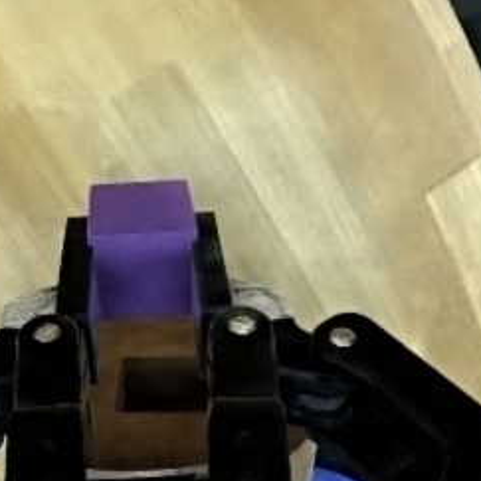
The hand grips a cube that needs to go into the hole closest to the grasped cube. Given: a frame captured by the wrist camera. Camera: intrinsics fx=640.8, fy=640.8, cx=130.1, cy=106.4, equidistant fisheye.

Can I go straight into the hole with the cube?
No. Tilt the cube's tail end 9° to the far side, pivoting on its leading end. Twist it 5° clockwise, as seen from its tail end. Shift the cube 4.6 mm right and 4.1 mm to the far side. Then push it straight in.
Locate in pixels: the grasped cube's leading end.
[144, 288]
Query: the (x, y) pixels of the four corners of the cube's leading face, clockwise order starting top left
[97, 262], [188, 257], [198, 315], [95, 321]
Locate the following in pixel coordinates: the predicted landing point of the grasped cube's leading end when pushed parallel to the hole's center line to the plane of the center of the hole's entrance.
[149, 392]
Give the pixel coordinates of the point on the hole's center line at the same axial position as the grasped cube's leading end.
[161, 280]
